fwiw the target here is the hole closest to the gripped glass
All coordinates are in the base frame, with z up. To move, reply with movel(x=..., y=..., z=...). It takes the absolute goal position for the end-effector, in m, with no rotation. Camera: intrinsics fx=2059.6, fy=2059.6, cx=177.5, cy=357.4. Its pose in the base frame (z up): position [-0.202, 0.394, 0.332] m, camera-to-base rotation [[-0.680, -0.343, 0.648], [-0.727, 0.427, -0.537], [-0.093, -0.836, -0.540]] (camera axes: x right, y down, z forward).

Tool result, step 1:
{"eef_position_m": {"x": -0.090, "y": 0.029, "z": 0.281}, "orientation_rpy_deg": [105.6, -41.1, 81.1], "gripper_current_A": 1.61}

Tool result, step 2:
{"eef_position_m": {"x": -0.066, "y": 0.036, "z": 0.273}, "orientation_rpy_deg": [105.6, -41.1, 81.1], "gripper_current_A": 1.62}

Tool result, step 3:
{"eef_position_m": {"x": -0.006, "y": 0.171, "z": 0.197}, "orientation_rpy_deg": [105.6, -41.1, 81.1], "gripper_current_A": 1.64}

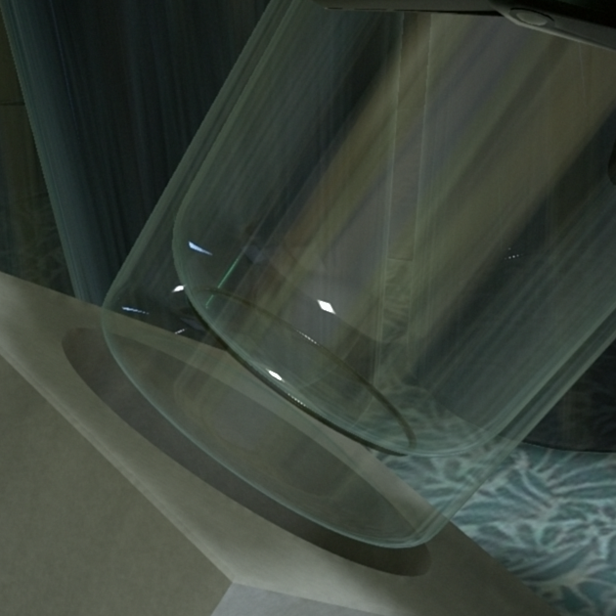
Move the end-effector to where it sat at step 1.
movel(x=-0.090, y=0.029, z=0.281)
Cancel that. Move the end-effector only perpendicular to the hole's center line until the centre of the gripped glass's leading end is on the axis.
movel(x=-0.007, y=0.172, z=0.198)
